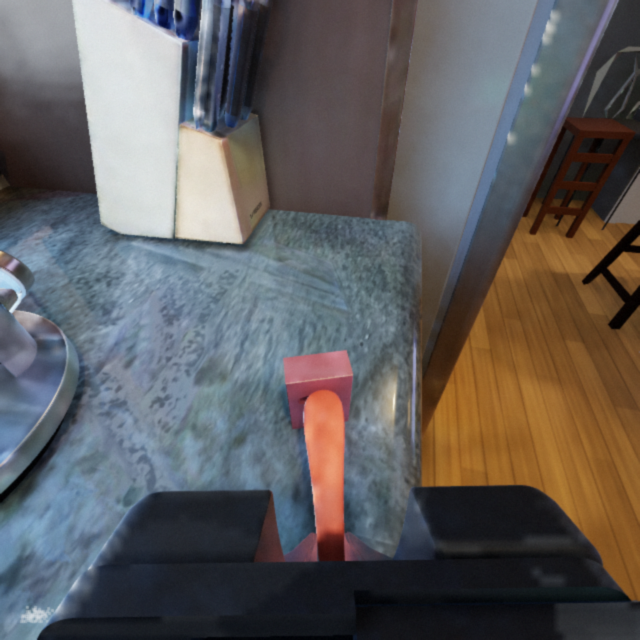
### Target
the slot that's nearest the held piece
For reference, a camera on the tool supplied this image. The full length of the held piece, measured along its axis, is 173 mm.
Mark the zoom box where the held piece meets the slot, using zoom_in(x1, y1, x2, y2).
zoom_in(190, 280, 450, 540)
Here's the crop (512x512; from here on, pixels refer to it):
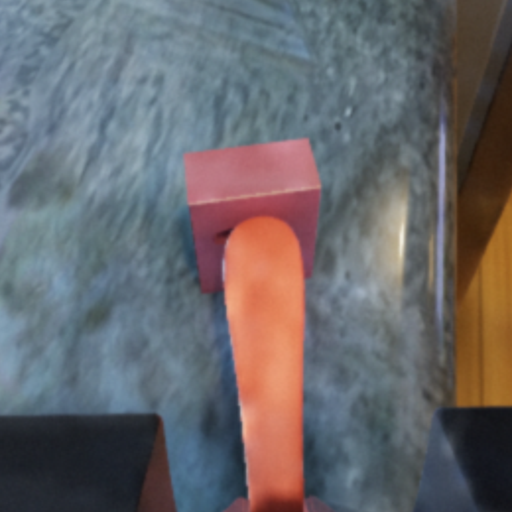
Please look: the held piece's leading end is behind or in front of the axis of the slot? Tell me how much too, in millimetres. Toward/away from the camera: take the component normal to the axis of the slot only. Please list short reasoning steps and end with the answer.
Leading end at (261,219), slot at (250,232)
Gap along the axis ≈ 0.4 mm
Pushed straight in, it lands at (261,218)
Its miss has a component of 11.8 px toward the viewer
Scale that way ≈ 1.86 px/mm
Offset = 11.8 / 1.86 = 6.3 mm
Final answer: In front, 6.3 mm
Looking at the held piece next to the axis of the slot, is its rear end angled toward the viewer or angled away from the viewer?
Away
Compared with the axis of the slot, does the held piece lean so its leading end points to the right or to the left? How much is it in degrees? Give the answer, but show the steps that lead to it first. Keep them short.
Leading end at (261,219)
50 mm back along its center line: (274,405)
If it were straight, that would be at (294,396)
The difference has a component of 21.6 px to the left
At about 4.16 px/mm, that's 21.6 / 4.16 = 5.2 mm
Its rear end leans asin(5.2 / 50) = 6° that way, so its leading end points to the right
Final answer: Right, 6 degrees
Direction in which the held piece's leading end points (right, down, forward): [-0.06, -0.76, 0.64]
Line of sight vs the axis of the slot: 58 degrees
